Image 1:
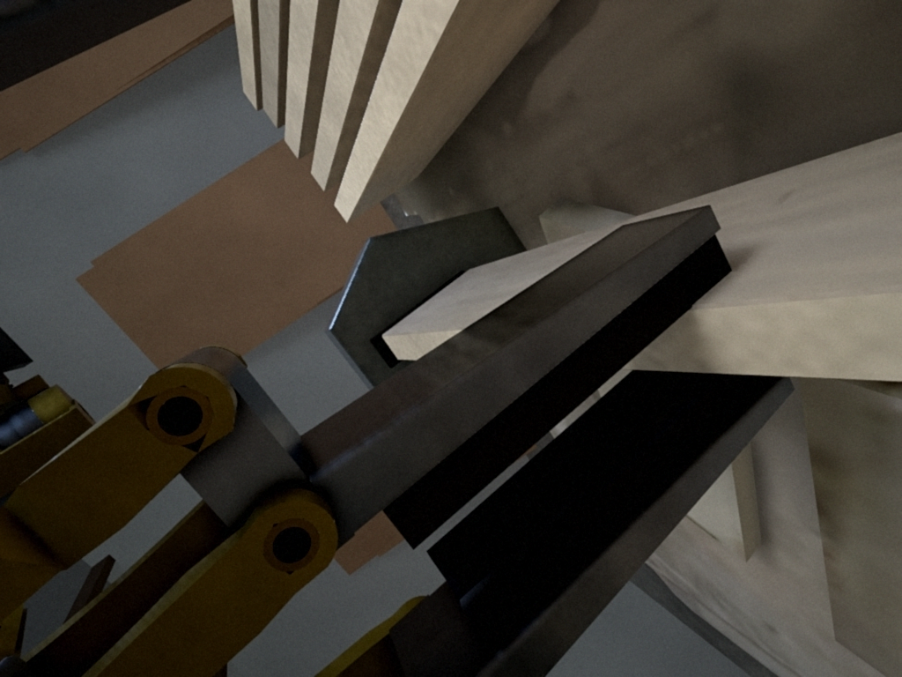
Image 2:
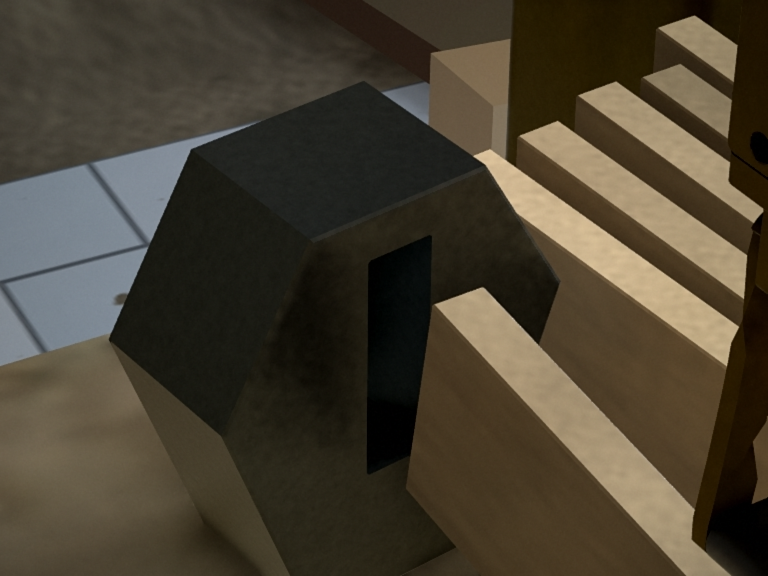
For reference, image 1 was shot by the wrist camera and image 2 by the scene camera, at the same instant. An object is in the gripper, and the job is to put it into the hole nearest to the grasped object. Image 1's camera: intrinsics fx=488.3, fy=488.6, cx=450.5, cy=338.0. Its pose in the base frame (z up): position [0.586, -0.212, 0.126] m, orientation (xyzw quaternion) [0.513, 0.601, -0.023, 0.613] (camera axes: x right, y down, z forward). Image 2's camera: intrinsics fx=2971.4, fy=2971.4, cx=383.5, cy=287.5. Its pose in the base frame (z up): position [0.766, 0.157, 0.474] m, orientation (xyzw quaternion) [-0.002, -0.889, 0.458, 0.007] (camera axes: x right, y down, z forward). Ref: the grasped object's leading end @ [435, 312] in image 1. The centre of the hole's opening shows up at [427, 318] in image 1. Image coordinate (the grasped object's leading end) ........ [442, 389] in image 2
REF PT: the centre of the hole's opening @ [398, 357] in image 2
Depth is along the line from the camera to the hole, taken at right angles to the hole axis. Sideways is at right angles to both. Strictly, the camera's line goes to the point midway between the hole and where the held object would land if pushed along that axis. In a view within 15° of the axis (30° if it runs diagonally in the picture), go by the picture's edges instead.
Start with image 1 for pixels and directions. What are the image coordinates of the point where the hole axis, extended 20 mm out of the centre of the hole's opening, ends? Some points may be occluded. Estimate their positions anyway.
[438, 315]

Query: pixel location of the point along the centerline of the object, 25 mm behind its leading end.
[459, 308]

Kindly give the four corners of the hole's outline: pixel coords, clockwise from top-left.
[368, 340], [463, 269], [482, 297], [390, 369]

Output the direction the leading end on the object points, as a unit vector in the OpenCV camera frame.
[-0.44, 0.02, 0.90]

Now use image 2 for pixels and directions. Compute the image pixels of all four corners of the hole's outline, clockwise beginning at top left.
[368, 261], [432, 233], [427, 447], [366, 476]

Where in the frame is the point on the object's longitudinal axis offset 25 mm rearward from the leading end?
[505, 458]

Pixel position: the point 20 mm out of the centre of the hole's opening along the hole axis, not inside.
[453, 400]

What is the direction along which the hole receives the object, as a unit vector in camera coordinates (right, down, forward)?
[-0.61, -0.46, 0.64]

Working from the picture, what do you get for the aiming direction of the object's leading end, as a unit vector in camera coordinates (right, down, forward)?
[-0.54, -0.59, 0.60]

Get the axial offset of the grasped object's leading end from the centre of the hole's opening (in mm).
14.4

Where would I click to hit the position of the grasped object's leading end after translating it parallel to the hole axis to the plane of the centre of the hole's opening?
[403, 358]

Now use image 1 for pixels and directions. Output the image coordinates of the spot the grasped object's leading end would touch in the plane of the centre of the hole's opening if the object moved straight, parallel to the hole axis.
[427, 314]

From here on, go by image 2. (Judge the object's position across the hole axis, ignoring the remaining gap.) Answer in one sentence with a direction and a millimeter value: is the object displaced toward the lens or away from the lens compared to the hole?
It is displaced 1.7 mm away from the lens.

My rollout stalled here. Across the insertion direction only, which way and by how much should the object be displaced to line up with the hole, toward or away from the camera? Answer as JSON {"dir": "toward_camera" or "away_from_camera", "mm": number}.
{"dir": "toward_camera", "mm": 1.7}

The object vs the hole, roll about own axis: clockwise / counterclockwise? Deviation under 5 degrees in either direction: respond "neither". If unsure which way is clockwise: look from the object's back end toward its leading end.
neither

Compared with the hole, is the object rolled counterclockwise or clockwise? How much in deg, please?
1.1 degrees clockwise

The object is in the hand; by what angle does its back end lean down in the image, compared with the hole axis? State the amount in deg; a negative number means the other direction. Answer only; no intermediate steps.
8.2

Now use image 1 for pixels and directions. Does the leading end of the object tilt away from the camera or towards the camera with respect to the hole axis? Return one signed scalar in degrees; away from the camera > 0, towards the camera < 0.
-8.5
